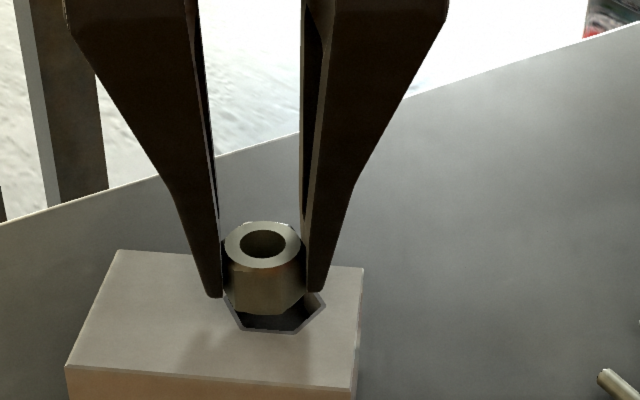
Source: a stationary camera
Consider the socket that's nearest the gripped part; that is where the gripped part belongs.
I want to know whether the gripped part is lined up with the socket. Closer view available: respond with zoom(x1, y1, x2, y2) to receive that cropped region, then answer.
zoom(170, 180, 380, 390)
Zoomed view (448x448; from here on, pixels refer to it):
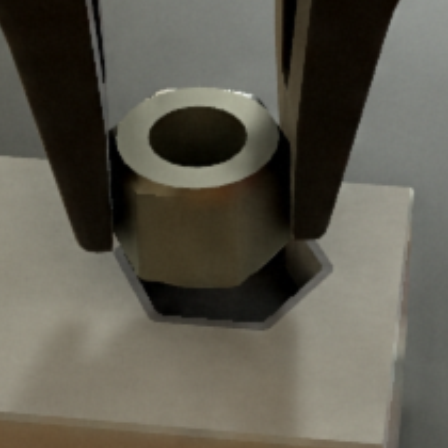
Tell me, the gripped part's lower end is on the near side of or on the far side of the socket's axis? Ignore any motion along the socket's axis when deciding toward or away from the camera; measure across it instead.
near side
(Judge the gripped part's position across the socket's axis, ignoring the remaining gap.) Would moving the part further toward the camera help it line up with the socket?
No
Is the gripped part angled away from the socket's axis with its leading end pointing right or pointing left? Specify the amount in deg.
right, 1°
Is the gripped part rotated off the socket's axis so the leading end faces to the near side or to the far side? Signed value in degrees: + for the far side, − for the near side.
2
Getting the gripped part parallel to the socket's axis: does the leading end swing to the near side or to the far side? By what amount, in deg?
near side, 2°
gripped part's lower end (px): (200, 234)
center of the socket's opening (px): (223, 260)
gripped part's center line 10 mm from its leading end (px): (198, 161)
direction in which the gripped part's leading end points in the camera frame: [-0.01, 0.81, 0.58]
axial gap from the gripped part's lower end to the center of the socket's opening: 0.005 m
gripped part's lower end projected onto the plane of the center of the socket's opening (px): (201, 267)
